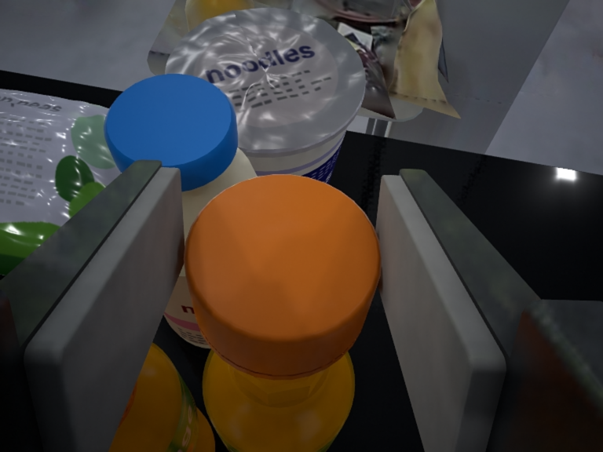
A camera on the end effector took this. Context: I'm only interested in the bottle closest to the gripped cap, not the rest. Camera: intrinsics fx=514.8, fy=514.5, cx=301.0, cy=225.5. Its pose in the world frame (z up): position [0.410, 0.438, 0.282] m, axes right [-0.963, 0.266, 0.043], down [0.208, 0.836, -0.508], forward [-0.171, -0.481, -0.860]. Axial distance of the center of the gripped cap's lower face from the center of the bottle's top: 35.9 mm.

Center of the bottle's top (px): (280, 339)
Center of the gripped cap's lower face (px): (281, 295)
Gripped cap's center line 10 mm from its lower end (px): (282, 270)
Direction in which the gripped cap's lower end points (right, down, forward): [-0.06, 0.56, 0.83]
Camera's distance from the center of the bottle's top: 13.3 cm
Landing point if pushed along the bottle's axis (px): (279, 352)
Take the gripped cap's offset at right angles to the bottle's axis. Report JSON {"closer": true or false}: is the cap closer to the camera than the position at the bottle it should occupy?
{"closer": true}
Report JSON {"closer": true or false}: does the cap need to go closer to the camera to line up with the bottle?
{"closer": false}
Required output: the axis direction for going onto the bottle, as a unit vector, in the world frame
[0.00, 0.00, -1.00]
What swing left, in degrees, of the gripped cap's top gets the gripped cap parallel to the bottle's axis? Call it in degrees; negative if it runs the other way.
1
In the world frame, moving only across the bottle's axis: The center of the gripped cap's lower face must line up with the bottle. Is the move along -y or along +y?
-y
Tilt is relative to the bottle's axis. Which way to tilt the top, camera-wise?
Toward the camera.
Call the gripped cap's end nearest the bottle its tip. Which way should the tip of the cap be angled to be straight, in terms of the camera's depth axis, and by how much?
Away from the camera, 3°
